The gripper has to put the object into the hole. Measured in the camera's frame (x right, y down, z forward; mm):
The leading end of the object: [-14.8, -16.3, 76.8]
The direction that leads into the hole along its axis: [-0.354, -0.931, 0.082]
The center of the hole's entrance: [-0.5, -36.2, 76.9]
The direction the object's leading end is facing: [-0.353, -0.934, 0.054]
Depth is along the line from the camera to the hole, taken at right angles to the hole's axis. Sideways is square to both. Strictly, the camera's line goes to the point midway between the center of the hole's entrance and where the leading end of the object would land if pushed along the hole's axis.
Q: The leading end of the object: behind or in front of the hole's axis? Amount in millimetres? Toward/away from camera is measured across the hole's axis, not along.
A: behind, 0.3 mm

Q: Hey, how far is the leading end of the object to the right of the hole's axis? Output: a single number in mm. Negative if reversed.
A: -20.5

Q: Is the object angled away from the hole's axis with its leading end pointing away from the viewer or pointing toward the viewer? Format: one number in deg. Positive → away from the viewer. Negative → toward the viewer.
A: -2

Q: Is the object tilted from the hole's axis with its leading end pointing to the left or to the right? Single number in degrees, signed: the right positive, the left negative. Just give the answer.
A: 0
